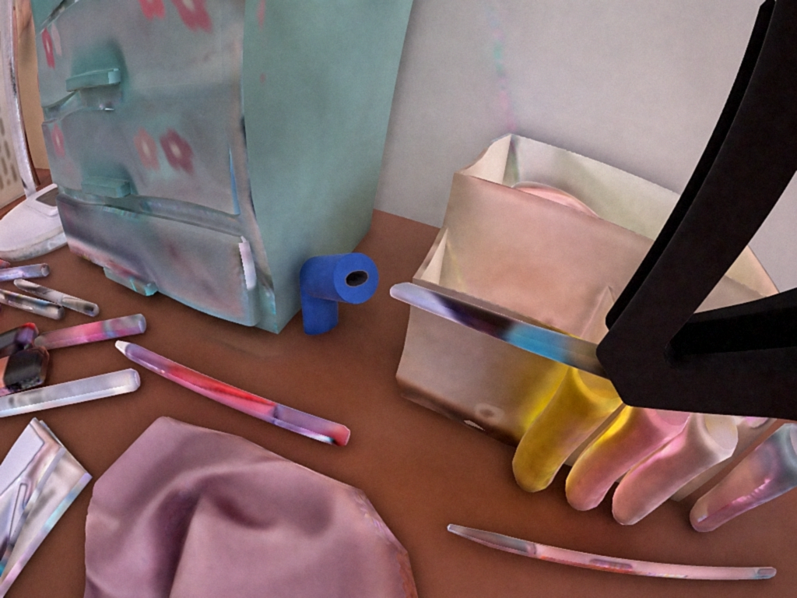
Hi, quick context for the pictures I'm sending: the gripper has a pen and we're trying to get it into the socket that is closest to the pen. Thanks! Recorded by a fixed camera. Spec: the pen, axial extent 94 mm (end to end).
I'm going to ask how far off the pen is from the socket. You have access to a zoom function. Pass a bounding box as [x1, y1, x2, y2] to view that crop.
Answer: [290, 160, 500, 370]
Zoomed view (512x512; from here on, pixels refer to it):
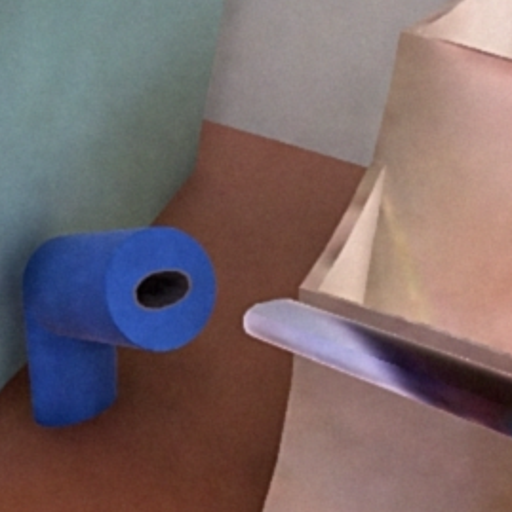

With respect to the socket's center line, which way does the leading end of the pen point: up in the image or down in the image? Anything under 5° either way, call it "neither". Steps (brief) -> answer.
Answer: Leading end at (261, 313)
30 mm back along its center line: (449, 378)
If it were straight, that would be at (423, 326)
The difference has a component of 51.0 px down in the image
At about 9.45 px/mm, that's 51.0 / 9.45 = 5.4 mm
Its tail end leans asin(5.4 / 30) = 10° that way, so its leading end points up in the image
Final answer: Up

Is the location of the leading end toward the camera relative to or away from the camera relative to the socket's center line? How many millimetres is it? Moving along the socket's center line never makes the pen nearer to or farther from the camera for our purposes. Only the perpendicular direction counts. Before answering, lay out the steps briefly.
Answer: Leading end at (261, 313), socket at (162, 289)
Gap along the axis ≈ 33.4 mm
Pushed straight in, it lands at (144, 304)
Its miss has a component of 17.2 px toward the camera
Scale that way ≈ 5.52 px/mm
Offset = 17.2 / 5.52 = 3.1 mm
Final answer: Toward, 3.1 mm

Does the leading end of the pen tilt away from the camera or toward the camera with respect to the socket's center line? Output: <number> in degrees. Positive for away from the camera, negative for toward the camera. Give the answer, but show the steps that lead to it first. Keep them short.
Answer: Leading end at (261, 313)
30 mm back along its center line: (449, 378)
If it were straight, that would be at (423, 326)
The difference has a component of 36.4 px away from the camera
At about 6.67 px/mm, that's 36.4 / 6.67 = 5.5 mm
Its tail end leans asin(5.5 / 30) = 11° that way, so its leading end points toward the camera
Final answer: -11
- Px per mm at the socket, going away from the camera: 5.5
